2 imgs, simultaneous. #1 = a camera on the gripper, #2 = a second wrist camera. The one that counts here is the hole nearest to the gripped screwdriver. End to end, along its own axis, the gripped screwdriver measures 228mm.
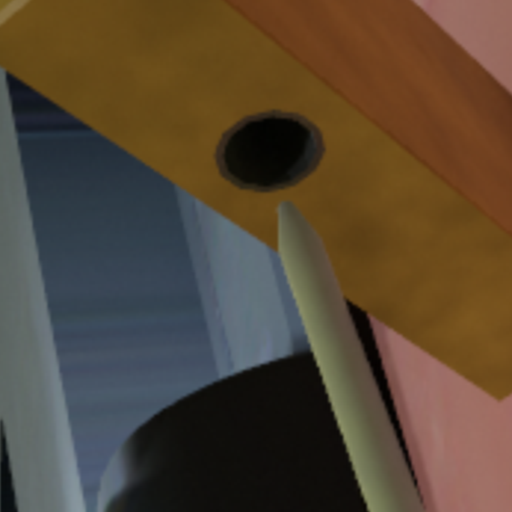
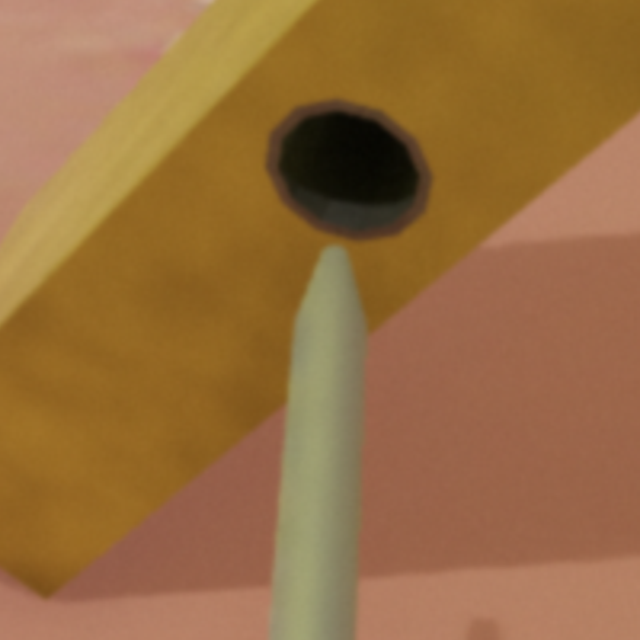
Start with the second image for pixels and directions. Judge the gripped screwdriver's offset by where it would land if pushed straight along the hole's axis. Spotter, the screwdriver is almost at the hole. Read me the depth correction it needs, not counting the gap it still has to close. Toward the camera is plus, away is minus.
-1.2 mm
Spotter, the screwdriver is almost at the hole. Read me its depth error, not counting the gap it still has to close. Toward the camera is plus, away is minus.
+1.2 mm
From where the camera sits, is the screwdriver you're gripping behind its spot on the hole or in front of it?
In front
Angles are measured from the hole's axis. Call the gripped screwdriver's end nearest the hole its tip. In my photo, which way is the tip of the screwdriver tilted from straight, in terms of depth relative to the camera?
Away from the camera
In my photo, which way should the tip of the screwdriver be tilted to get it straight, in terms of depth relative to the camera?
Toward the camera
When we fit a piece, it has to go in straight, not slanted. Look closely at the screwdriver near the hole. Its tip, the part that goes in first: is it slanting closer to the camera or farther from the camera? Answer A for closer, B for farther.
B
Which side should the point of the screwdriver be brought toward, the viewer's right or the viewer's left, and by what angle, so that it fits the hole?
The viewer's right, 11°
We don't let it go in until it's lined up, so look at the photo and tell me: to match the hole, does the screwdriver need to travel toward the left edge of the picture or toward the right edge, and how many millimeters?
Toward the left edge, 1.3 mm
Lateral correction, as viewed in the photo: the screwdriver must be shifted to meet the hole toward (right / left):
Left
